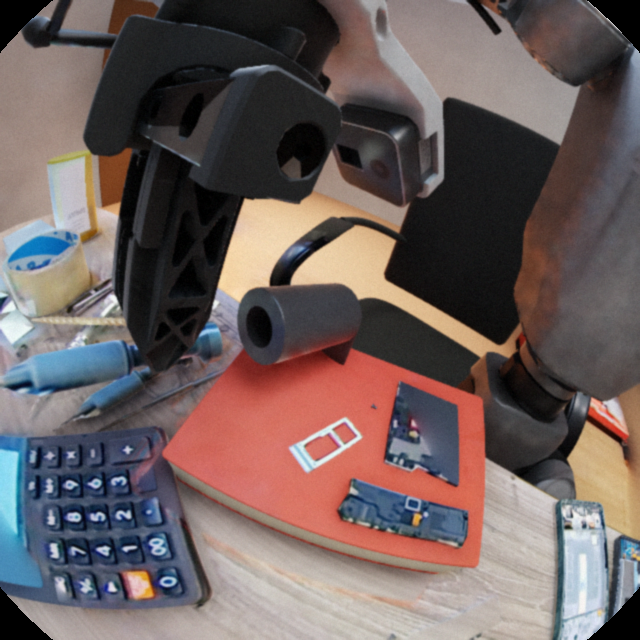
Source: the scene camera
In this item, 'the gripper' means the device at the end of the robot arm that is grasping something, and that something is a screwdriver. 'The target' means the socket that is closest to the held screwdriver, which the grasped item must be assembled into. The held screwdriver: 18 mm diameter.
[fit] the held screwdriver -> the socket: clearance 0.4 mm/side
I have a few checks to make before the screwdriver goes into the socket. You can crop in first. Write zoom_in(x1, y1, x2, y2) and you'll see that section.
zoom_in(60, 190, 340, 470)
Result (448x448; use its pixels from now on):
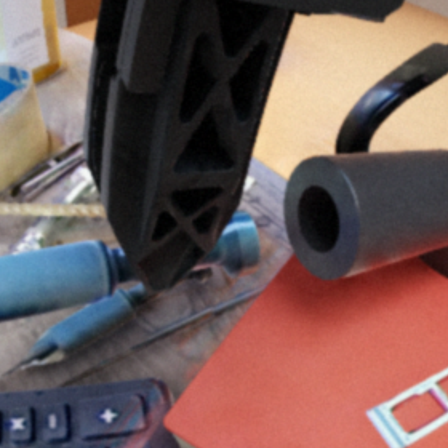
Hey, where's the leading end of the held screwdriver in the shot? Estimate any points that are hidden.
(245, 241)
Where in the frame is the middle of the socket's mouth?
(317, 219)
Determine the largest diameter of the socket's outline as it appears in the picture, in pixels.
69 px
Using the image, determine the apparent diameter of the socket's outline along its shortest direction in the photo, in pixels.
41 px
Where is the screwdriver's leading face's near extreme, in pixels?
(259, 239)
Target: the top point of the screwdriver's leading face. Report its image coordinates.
(239, 208)
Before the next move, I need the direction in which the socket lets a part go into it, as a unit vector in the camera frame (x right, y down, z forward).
[0.65, -0.13, 0.75]
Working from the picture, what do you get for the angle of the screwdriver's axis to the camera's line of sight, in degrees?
66.3°
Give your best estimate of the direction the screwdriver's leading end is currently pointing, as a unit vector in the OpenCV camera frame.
[0.69, -0.13, 0.71]
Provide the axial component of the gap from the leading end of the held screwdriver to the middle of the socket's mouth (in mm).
17.9 mm
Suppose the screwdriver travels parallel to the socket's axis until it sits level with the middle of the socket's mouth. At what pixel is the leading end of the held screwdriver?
(299, 230)
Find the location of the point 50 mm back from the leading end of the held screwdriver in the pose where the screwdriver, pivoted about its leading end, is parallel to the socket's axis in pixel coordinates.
(60, 277)
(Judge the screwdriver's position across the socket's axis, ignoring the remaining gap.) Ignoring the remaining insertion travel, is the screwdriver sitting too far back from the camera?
Yes.
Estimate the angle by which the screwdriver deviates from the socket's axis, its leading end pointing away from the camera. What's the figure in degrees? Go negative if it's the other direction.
-3.4
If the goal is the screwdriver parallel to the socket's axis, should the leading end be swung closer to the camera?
No
